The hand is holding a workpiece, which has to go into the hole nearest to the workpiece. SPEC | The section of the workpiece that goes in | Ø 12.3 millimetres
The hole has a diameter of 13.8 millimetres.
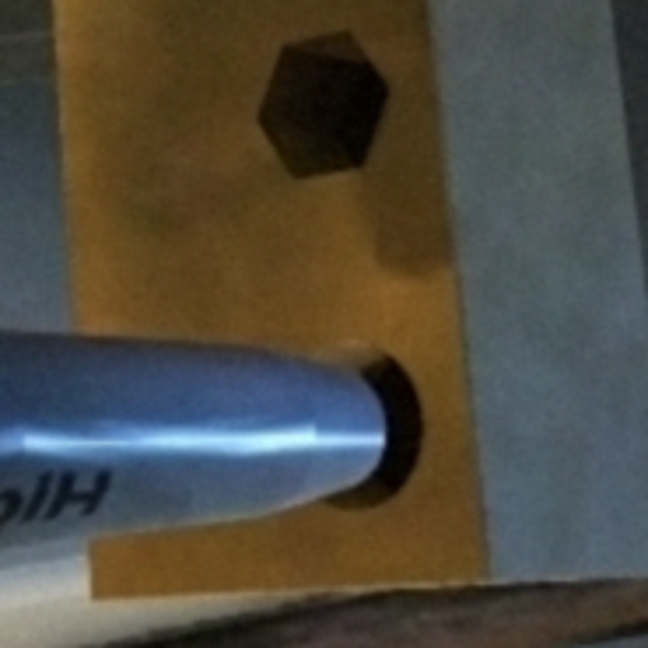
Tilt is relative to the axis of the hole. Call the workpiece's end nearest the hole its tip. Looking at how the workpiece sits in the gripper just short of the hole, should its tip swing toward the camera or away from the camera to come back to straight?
Its tip should swing 2° toward the camera.
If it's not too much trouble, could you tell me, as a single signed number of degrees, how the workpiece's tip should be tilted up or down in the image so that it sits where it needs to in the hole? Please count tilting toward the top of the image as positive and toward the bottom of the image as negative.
-2°
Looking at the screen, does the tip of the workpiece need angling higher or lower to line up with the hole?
Lower
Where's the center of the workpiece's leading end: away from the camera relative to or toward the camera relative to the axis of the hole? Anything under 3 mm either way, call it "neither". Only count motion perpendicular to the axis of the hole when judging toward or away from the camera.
Toward
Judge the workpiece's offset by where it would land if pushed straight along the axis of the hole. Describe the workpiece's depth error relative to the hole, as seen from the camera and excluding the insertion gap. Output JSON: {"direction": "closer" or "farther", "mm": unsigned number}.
{"direction": "closer", "mm": 7}
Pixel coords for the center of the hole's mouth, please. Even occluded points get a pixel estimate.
x=350, y=425
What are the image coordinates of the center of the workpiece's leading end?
x=335, y=427
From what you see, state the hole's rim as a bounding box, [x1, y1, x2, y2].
[281, 340, 423, 511]
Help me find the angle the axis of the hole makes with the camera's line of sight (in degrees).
34
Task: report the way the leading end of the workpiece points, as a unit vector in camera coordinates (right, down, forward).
[0.69, 0.10, 0.72]
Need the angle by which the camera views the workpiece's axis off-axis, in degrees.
33
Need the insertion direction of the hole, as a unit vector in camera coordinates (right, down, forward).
[0.71, 0.14, 0.69]
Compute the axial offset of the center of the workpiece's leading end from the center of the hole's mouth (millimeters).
13
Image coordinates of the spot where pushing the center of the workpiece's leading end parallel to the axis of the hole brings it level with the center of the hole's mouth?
x=426, y=431
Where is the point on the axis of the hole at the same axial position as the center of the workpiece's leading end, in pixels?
x=258, y=421
